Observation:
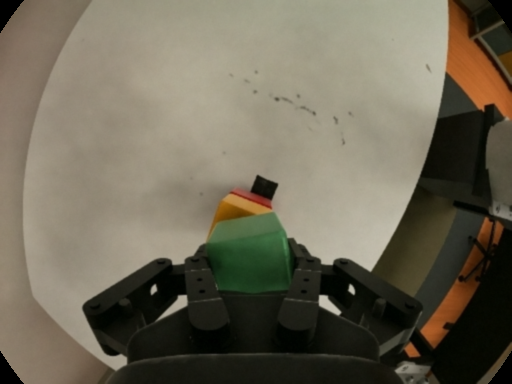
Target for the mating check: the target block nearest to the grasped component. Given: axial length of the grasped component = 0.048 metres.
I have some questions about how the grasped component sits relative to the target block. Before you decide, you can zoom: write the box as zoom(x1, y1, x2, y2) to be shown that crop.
zoom(170, 130, 370, 330)
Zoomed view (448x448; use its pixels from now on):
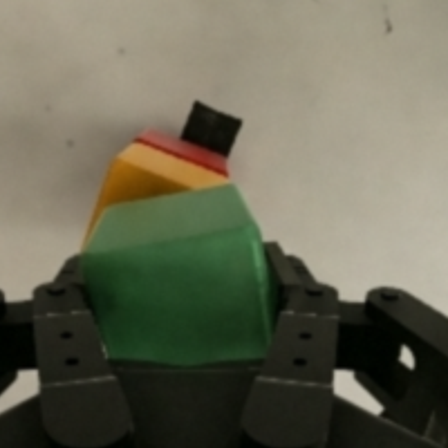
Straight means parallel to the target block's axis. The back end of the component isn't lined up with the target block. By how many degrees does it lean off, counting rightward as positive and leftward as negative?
+5°
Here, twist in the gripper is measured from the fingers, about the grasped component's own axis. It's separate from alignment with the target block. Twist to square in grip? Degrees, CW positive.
+11°
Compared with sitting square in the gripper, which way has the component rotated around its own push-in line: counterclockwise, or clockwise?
It has rotated counterclockwise, by 11 degrees.
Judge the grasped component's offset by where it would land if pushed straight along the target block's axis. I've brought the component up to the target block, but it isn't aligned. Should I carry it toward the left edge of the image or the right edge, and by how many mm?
The left edge, 13.2 mm
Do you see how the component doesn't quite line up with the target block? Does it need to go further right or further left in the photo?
It needs to go further left.
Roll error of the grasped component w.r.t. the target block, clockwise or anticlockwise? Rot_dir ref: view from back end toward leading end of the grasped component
Anticlockwise
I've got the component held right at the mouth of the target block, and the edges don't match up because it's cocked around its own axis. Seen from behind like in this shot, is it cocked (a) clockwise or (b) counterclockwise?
b
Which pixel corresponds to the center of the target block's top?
[150, 238]
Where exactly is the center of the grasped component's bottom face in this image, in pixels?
[182, 255]
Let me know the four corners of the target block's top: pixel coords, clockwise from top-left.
[112, 158], [232, 205], [186, 310], [75, 266]
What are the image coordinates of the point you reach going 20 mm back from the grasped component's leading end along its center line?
[183, 279]
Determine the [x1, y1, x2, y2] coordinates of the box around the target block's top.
[75, 158, 232, 310]
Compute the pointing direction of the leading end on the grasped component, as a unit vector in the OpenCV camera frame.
[-0.03, -0.15, 0.99]
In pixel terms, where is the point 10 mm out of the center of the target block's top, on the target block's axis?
[146, 247]
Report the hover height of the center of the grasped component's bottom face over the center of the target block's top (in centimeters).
0.75 cm
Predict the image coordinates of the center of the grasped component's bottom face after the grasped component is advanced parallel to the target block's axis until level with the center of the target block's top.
[184, 248]
